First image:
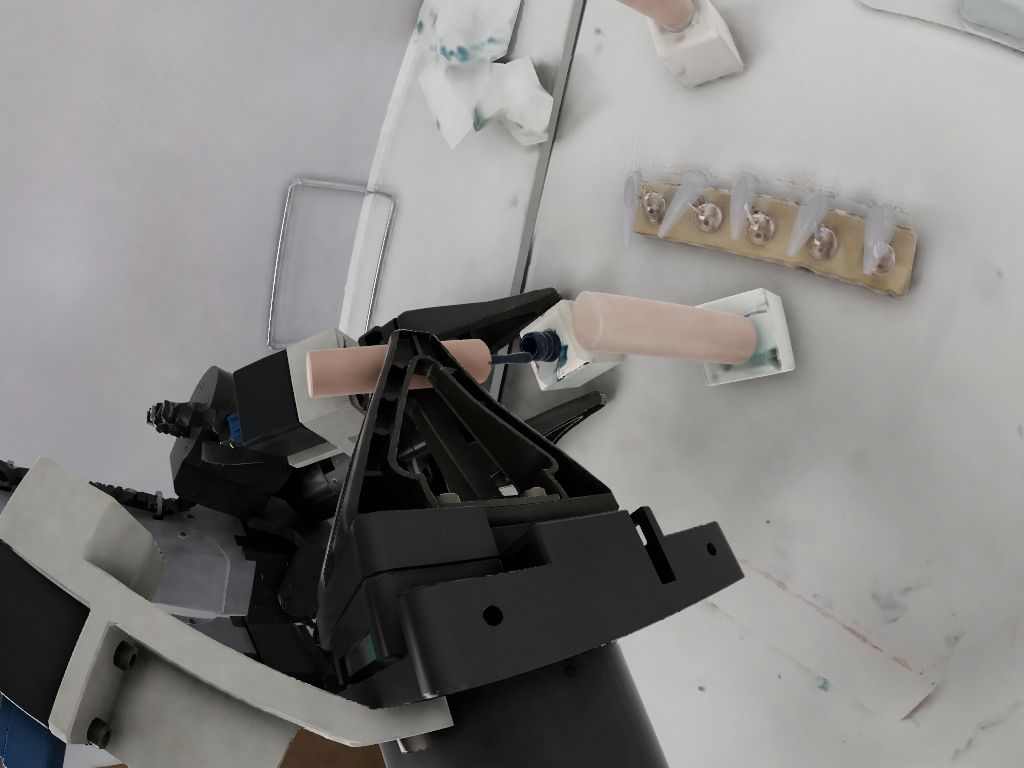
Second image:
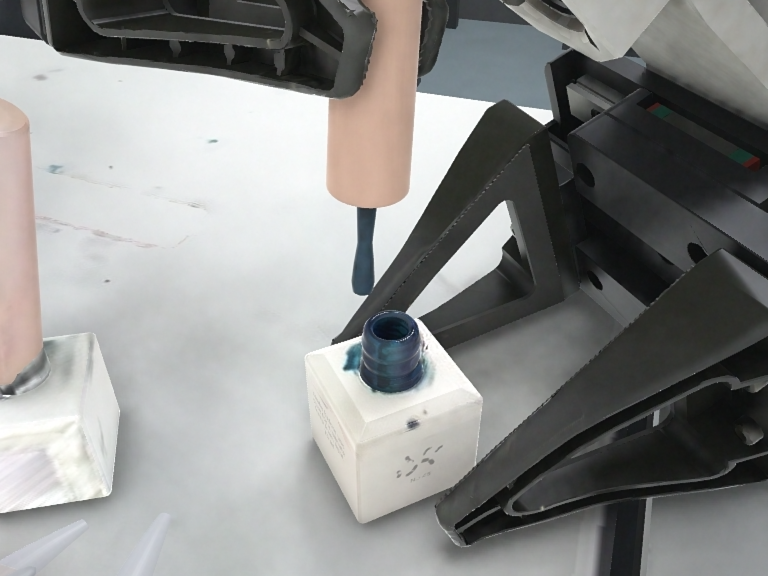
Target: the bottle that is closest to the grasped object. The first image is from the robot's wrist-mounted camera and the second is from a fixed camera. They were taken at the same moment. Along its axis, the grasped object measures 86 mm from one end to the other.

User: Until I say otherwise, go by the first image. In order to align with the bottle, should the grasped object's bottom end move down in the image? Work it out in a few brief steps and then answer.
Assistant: Leading end at (530, 357), bottle at (528, 346)
Gap along the axis ≈ 5.2 mm
Pushed straight in, it lands at (539, 357)
Its miss has a component of 11.0 px down in the image
Scale that way ≈ 2.51 px/mm
Offset = 11.0 / 2.51 = 4.4 mm
Final answer: No

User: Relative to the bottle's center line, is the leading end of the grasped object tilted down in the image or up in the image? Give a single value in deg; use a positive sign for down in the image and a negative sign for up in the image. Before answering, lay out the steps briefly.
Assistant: Leading end at (530, 357)
50 mm back along its center line: (415, 365)
If it were straight, that would be at (419, 362)
The difference has a component of 3.3 px down in the image
At about 3.18 px/mm, that's 3.3 / 3.18 = 1.0 mm
Its back end leans asin(1.0 / 50) = 1° that way, so its leading end points up in the image
Final answer: -1

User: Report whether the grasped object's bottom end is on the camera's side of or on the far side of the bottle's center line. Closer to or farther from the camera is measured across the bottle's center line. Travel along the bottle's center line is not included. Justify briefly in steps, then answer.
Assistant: The first image: leading end at (530, 357), bottle at (528, 346)
The second image: leading end at (362, 293), bottle at (391, 326)
Let g be the gap along the axis, d the offset away from the first image's camera, and s the offset downward in the first image
s ≈ 4.4 mm
In the first image it looks -0.8 mm out along the axis: 0.69 g + 0.72 d - 0.01 s = -0.8
In the second image it looks -6.0 mm across the axis (right is positive): 1.0 d - 0.01 s = -6.0
Solving: g = 5.1 mm, d = -6.0 mm
Final answer: Camera's side

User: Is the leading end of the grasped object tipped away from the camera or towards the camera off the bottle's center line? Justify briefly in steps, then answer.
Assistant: If it were straight, the grasped object would be seen about 44° from end-on
It's seen about 47° from end-on
Its back end leans 47 - 44 = 3° away from the camera, so its leading end points towards the camera
Final answer: Towards

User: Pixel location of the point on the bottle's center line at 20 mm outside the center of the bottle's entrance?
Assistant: (491, 347)

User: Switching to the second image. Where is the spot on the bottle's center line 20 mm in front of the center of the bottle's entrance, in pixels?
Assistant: (391, 246)

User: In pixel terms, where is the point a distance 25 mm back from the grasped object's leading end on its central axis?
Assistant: (367, 186)

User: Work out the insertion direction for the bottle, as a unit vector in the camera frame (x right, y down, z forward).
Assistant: [0.00, 0.78, 0.62]

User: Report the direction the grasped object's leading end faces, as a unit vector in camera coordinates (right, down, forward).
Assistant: [-0.06, 0.80, 0.60]

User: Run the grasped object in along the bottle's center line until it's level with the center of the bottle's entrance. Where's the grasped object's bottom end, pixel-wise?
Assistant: (362, 312)
